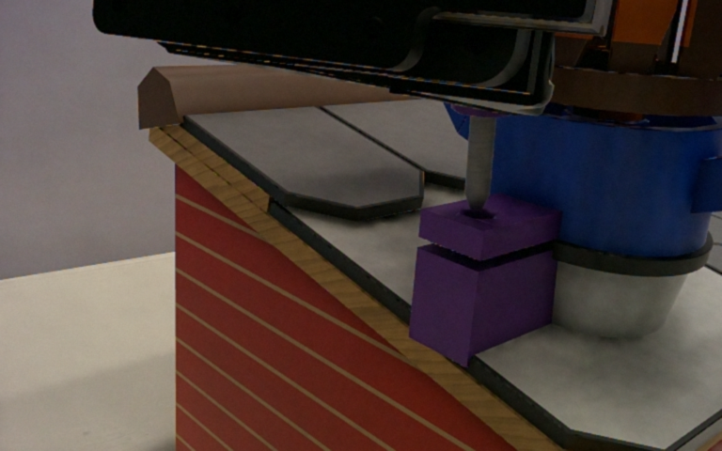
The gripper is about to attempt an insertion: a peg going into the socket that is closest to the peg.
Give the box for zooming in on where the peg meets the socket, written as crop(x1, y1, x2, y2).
crop(380, 70, 570, 260)
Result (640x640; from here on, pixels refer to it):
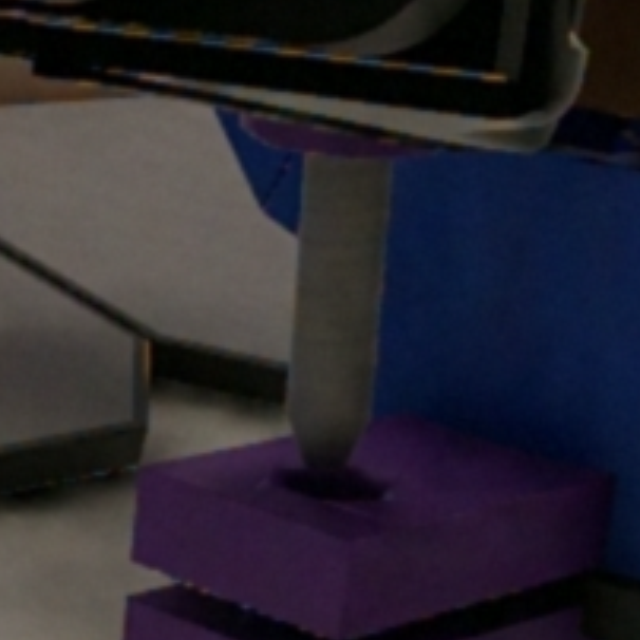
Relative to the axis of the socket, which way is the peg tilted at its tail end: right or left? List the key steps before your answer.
Lower end at [323, 466]
20 mm back along its center line: [345, 192]
If it were straight, that would be at [357, 189]
The difference has a component of 10.9 px left
At about 14.64 px/mm, that's 10.9 / 14.64 = 0.7 mm
Its tail end leans asin(0.7 / 20) = 2° that way, so its lower end points right
Answer: Left
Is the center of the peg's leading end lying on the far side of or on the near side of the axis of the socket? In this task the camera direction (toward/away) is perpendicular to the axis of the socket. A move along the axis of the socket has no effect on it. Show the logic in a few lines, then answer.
Lower end at [323, 466], socket at [330, 481]
Gap along the axis ≈ 1.7 mm
Pushed straight in, it lands at [321, 488]
Its miss has a component of 8.8 px to the near side
Scale that way ≈ 3.83 px/mm
Offset = 8.8 / 3.83 = 2.3 mm
Answer: Near side
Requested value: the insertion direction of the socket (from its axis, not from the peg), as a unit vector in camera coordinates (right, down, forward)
[-0.07, 0.95, 0.30]
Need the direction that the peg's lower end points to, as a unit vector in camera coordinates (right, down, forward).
[-0.02, 0.93, 0.36]
